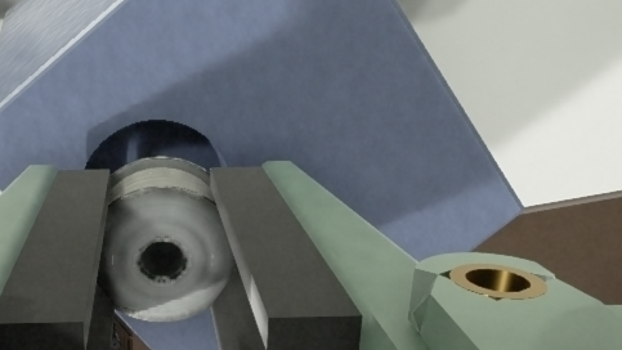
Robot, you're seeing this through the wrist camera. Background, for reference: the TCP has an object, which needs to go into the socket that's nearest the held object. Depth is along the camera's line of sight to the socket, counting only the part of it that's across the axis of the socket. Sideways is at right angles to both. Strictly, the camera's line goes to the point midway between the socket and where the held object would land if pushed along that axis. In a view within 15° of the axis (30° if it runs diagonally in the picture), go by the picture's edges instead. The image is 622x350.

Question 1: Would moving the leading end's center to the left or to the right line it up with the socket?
right
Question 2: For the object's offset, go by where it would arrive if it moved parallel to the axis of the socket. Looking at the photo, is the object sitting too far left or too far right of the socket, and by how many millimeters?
Too far left, 1 mm
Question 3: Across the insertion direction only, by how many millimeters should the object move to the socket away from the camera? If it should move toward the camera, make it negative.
-2 mm
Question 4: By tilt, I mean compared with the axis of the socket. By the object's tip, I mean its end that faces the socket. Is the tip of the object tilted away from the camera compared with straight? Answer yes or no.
no
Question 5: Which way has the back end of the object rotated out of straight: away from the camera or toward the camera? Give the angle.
Away from the camera, 8°
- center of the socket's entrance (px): (156, 197)
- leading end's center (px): (161, 221)
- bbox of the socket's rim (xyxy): [78, 119, 231, 269]
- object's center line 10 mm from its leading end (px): (162, 254)
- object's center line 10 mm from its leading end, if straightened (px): (169, 241)
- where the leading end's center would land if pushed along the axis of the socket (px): (155, 208)
